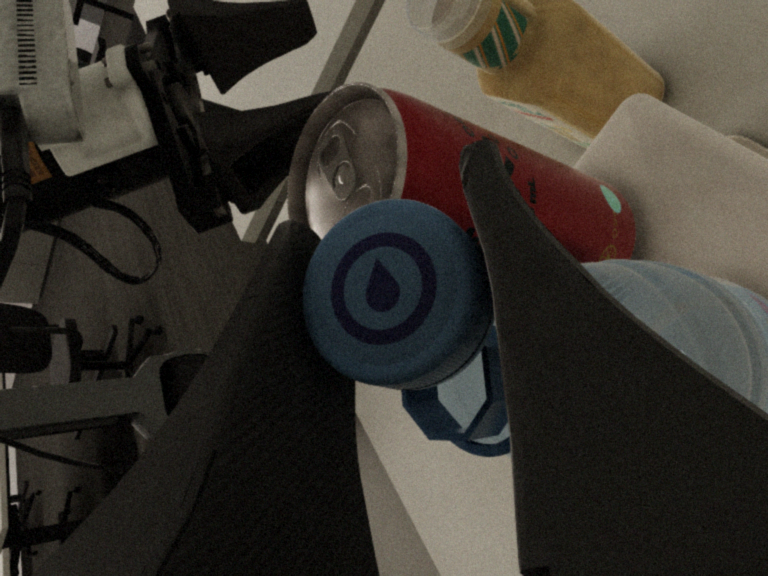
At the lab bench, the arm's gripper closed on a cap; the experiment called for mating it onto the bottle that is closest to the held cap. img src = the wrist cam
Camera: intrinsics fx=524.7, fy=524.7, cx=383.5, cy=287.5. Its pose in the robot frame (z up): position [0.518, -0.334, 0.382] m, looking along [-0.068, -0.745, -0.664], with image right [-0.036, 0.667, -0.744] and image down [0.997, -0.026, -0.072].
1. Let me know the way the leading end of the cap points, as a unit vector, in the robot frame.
[0.12, -0.42, -0.90]
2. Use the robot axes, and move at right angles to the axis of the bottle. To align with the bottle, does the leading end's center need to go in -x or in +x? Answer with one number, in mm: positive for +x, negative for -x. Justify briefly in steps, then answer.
Move down in the image ≈ 14.4 mm, along [1.00, 0.05, 0.00]
Move away from the camera ≈ 3.4 mm, along [0.05, -1.00, 0.00]
x: 14.4 × 1.0 + 3.4 × 0.05 = 14.6 mm
Answer: 14.6
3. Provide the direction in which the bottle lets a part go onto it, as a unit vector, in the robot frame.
[0.00, 0.00, -1.00]
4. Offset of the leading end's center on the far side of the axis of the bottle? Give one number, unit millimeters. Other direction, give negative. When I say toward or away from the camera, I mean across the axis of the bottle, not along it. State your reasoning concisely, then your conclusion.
Leading end at [410, 302], bottle at [441, 378]
Gap along the axis ≈ 12.0 mm
Pushed straight on, it lands at [453, 305]
Its miss has a component of 13.2 px toward the camera
Scale that way ≈ 3.84 px/mm
Offset = 13.2 / 3.84 = 3.4 mm
Answer: -3.4
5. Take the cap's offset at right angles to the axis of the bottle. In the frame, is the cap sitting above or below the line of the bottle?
Above
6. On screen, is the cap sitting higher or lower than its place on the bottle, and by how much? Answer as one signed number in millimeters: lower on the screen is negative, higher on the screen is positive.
+14.4 mm
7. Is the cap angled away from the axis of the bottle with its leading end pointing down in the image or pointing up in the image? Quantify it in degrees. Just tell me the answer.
6° down
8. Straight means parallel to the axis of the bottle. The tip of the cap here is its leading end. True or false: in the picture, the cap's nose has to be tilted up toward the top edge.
True
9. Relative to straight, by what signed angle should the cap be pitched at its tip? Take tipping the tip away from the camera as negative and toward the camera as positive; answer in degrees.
+25°
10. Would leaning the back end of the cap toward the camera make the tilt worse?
Yes
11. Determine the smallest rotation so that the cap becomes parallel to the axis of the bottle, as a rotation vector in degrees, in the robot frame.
[25, 7, 0]
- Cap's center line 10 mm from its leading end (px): [389, 291]
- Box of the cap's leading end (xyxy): [334, 219, 496, 389]
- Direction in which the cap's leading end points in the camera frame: [0.39, 0.20, 0.90]
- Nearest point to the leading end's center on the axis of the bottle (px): [397, 381]
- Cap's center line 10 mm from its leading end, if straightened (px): [368, 298]
